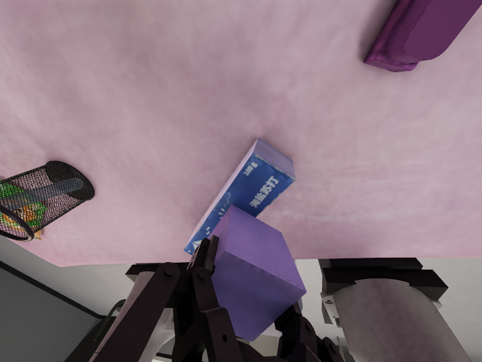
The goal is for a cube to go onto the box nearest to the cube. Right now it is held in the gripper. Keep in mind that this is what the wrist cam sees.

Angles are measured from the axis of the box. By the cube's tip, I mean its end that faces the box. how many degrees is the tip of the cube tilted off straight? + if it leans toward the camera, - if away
-16.9°

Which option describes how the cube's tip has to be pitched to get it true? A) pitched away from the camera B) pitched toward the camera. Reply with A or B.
B

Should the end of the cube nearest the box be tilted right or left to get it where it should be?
right

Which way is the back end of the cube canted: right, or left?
It's canted right.

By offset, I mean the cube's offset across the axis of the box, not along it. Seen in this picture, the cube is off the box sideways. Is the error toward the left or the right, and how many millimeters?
Toward the right, 24.4 mm
